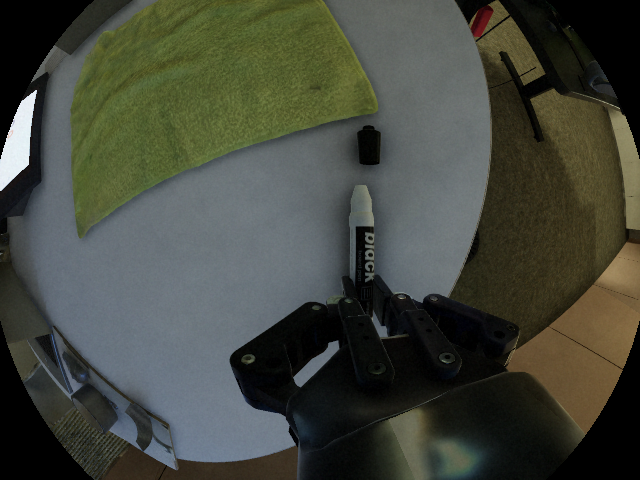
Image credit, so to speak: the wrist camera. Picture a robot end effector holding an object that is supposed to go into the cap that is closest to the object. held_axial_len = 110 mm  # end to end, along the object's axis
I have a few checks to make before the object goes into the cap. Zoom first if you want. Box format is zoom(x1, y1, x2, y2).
zoom(300, 110, 450, 260)
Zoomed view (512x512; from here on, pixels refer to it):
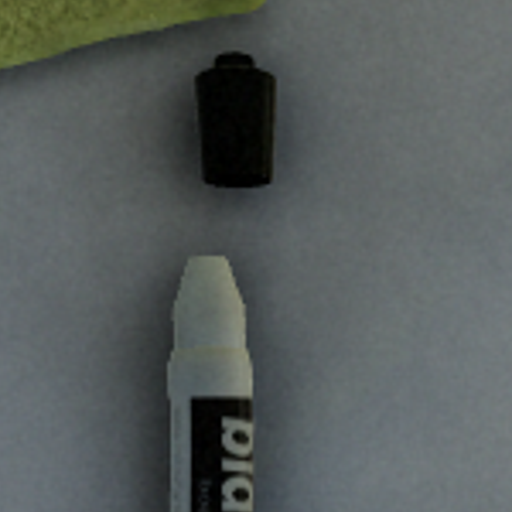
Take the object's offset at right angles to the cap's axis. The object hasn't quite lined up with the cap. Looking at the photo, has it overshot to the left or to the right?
It has overshot to the left.
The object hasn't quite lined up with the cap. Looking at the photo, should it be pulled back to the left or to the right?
It should be pulled back to the right.
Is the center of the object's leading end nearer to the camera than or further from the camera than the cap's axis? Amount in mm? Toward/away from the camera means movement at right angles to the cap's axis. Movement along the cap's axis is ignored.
Unclear from this view: somewhere between 11.0 mm nearer and 3.0 mm further. A closer look or another angle would help.
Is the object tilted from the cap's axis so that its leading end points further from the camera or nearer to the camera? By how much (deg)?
Further, 4.9°
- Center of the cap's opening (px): [237, 179]
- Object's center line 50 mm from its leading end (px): [210, 504]
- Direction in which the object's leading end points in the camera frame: [-0.01, -1.00, -0.02]
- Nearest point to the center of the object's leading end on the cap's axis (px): [238, 262]
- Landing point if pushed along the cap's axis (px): [206, 174]
